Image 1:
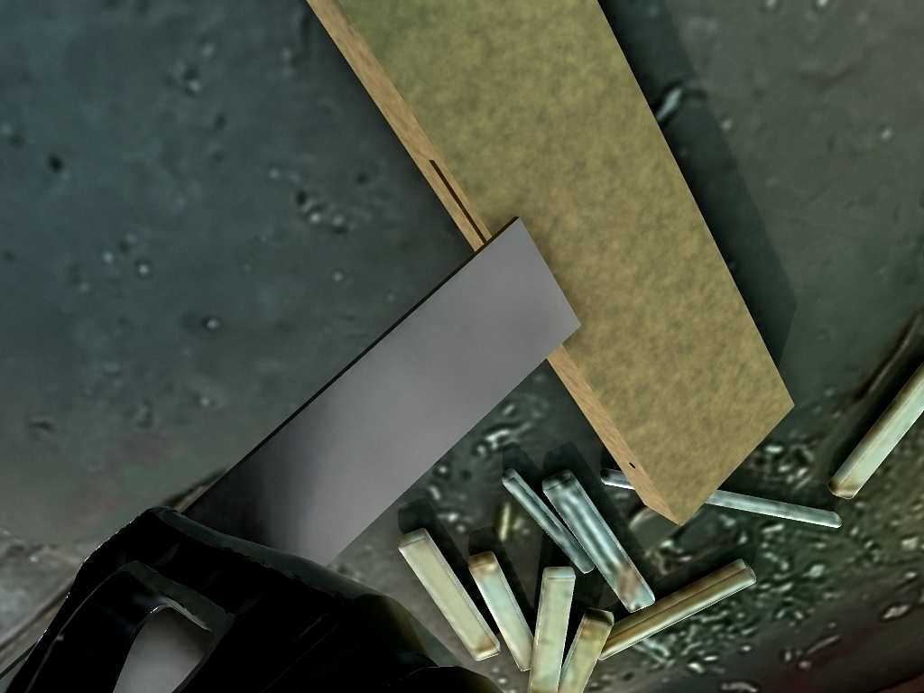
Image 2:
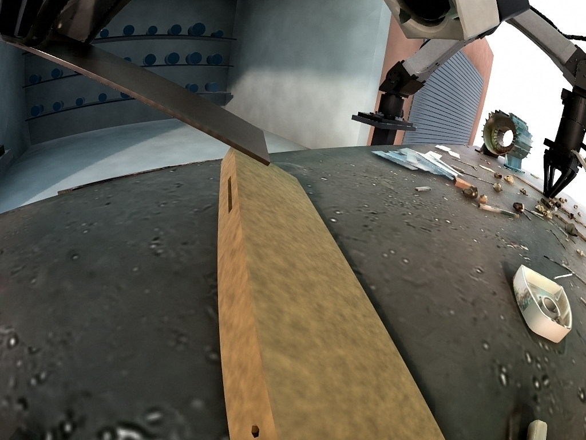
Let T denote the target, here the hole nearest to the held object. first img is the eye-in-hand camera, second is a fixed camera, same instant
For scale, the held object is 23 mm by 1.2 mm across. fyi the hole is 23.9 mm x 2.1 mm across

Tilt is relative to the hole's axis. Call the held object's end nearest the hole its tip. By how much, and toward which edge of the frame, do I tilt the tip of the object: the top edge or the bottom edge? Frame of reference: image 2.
1.5° toward the bottom edge
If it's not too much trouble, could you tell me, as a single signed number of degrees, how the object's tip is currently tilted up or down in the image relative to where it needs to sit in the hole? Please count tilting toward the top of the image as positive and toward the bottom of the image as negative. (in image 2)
+1.5°
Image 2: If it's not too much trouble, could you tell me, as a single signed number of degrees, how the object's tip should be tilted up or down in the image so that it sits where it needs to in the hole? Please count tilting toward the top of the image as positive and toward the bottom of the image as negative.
-1.5°
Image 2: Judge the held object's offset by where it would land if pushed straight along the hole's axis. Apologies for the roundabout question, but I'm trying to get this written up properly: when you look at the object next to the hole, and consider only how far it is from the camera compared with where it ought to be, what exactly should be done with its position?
Move it farther from the camera
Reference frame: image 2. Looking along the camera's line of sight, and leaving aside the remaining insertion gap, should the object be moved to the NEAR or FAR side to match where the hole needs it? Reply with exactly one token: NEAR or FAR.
FAR
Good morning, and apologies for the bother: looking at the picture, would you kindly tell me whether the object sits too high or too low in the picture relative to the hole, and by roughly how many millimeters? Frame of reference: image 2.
Too high, by 16 mm
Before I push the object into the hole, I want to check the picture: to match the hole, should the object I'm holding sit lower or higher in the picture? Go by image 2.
lower
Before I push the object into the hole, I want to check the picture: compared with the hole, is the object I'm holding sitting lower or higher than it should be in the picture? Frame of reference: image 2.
higher
